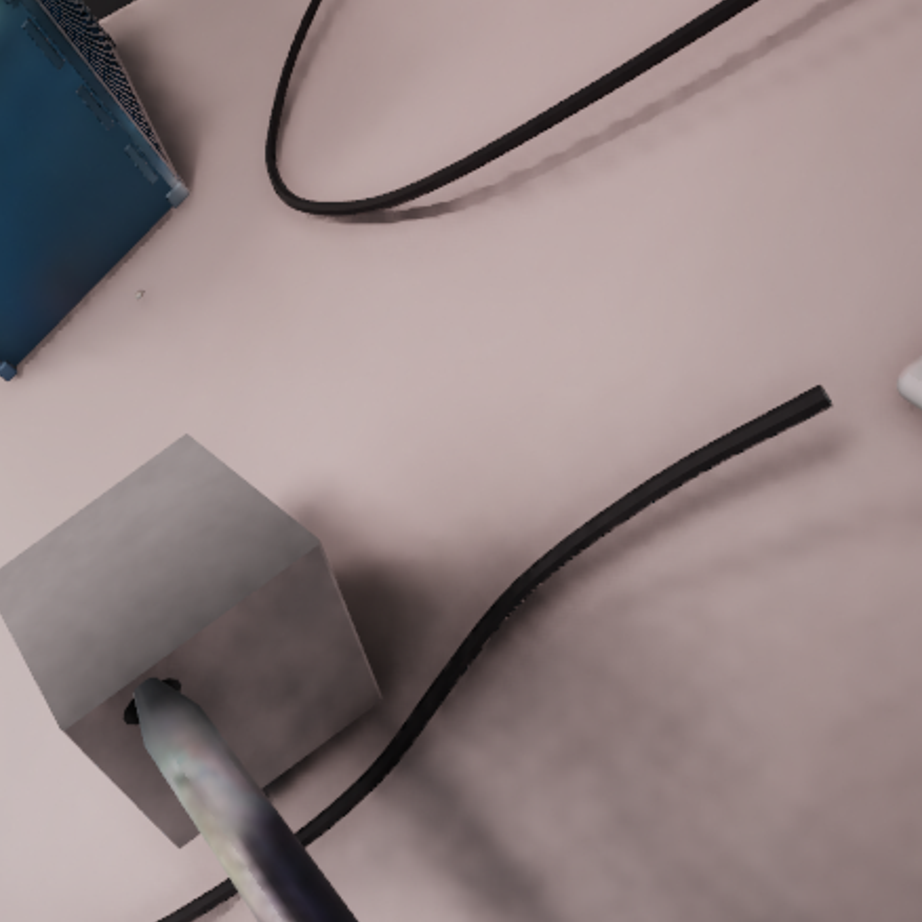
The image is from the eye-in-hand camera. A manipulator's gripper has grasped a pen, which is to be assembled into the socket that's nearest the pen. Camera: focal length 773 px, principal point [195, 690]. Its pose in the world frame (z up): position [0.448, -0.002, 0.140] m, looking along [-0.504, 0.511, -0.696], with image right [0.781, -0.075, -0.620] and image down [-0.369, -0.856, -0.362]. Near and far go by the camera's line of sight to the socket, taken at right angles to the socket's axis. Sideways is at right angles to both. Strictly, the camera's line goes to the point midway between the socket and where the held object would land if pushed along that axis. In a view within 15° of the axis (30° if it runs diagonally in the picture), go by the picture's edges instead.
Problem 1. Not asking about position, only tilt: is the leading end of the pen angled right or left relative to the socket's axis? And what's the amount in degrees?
0°
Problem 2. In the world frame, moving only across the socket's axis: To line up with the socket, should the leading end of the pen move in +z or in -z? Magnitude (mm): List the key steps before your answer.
Move right ≈ -0.5 mm, along [0.83, 0.45, -0.34]
Move away from the camera ≈ 6.5 mm, along [-0.30, -0.16, -0.94]
z: -0.5 × -0.34 + 6.5 × -0.94 = -5.9 mm
=> 5.9 mm -z
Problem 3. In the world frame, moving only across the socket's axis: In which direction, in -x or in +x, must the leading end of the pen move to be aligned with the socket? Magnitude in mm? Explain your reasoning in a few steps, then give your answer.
Move right ≈ -0.5 mm, along [0.83, 0.45, -0.34]
Move away from the camera ≈ 6.5 mm, along [-0.30, -0.16, -0.94]
x: -0.5 × 0.83 + 6.5 × -0.3 = -2.4 mm
=> 2.4 mm -x
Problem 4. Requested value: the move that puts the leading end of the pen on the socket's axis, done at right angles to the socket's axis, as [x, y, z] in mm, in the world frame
[-2.4, -1.3, -5.9]
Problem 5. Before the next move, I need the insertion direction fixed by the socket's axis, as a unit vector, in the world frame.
[-0.48, 0.88, 0.00]
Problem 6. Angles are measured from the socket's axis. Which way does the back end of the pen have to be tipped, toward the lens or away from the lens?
Toward the lens
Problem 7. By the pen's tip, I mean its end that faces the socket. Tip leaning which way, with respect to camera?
Toward the camera.
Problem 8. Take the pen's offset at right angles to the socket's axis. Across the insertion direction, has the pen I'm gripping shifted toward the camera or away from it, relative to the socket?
It has shifted toward the camera.
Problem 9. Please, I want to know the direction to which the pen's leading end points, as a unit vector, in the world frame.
[-0.43, 0.89, 0.13]
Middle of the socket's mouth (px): [152, 702]
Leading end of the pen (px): [145, 686]
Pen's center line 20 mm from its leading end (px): [205, 772]
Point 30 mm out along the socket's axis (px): [234, 821]
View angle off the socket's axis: 45°
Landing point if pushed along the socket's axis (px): [139, 677]
